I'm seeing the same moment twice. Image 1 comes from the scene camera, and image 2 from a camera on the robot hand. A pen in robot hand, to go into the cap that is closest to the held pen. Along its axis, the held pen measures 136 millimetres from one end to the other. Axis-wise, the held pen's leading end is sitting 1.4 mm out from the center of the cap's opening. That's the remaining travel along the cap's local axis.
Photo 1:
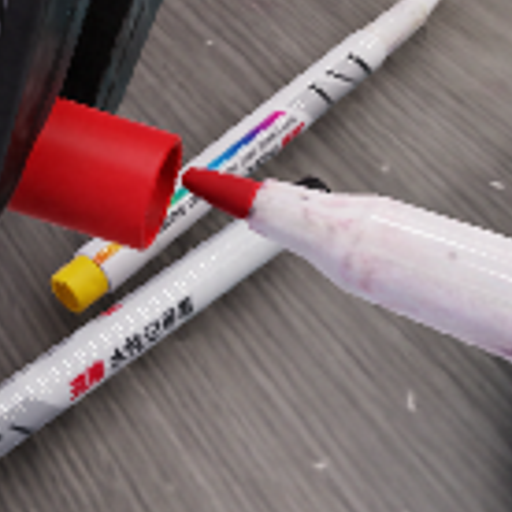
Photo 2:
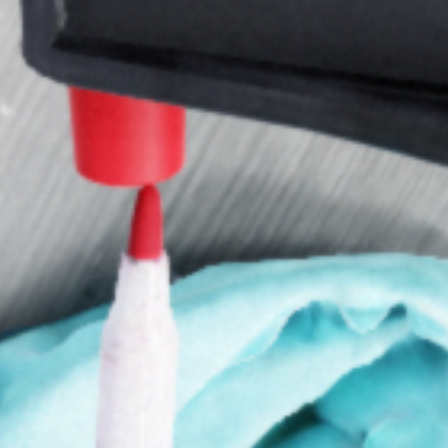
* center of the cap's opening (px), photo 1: (162, 195)
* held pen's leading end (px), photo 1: (182, 175)
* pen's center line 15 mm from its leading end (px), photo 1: (350, 238)
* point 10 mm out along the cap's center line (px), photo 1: (272, 229)
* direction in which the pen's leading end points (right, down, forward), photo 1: [-0.86, -0.36, 0.37]
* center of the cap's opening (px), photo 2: (129, 164)
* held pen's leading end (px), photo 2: (149, 184)
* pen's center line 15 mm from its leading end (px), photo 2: (140, 326)
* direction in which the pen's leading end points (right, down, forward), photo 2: [0.05, -0.85, -0.52]
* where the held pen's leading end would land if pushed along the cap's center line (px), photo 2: (148, 171)
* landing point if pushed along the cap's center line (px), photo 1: (167, 170)

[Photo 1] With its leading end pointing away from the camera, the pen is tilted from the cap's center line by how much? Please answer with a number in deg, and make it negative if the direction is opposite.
+8

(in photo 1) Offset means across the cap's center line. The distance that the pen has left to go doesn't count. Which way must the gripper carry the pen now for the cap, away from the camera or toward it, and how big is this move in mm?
Away from the camera, 1.4 mm.

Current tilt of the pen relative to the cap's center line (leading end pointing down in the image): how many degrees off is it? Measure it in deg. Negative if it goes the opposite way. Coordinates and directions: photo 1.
-4

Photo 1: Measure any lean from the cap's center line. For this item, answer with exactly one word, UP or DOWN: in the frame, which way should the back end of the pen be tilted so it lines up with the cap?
UP

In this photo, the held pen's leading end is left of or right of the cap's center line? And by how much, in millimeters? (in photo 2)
1.8 mm right

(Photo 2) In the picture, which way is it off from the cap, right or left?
right
